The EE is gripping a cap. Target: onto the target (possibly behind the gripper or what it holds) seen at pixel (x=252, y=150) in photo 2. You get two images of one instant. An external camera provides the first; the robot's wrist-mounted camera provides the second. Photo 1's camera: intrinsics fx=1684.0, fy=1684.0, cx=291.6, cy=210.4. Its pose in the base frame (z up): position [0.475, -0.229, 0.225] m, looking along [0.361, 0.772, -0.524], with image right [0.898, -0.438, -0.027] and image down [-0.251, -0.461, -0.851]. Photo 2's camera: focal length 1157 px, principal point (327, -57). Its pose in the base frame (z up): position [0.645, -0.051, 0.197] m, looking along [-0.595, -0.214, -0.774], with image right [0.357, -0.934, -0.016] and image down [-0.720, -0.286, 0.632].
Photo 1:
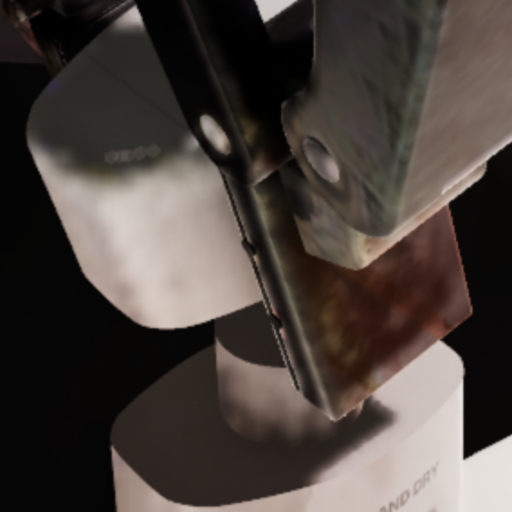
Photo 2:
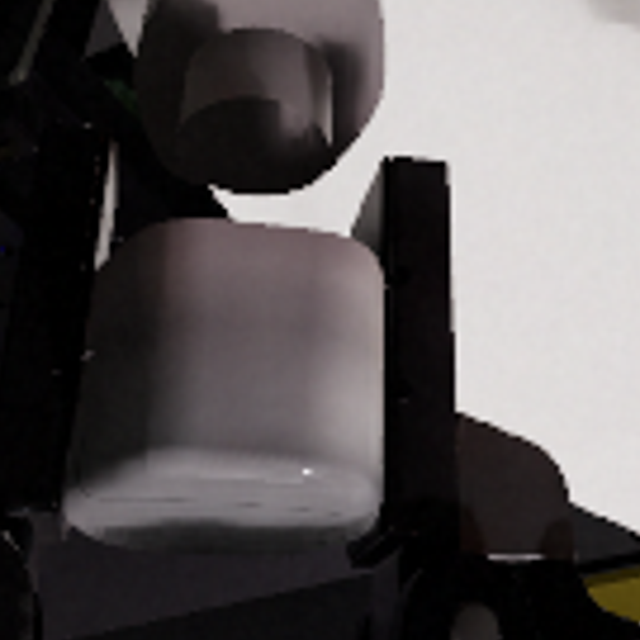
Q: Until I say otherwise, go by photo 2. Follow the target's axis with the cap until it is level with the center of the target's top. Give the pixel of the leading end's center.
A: (248, 160)
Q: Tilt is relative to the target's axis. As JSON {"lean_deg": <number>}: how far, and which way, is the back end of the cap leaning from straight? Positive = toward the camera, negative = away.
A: {"lean_deg": -15}
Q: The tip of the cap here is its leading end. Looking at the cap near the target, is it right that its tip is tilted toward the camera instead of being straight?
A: Yes
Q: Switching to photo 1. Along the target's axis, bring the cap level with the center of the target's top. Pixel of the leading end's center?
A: (274, 326)
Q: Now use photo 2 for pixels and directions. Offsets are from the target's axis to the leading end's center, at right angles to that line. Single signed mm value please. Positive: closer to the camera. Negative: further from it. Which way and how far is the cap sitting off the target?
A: -1.8
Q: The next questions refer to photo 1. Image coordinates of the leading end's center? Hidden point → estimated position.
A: (269, 190)
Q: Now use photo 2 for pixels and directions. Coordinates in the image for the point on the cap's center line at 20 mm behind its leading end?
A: (219, 509)
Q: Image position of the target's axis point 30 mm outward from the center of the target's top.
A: (232, 389)
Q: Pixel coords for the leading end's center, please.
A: (235, 301)
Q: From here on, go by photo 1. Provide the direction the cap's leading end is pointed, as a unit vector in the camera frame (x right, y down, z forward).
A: [0.22, 0.72, 0.66]
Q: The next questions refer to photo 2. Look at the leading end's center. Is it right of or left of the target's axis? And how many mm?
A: Left, 0.5 mm
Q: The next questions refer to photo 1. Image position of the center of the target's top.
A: (288, 322)
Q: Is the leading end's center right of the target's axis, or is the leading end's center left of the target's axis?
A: Left
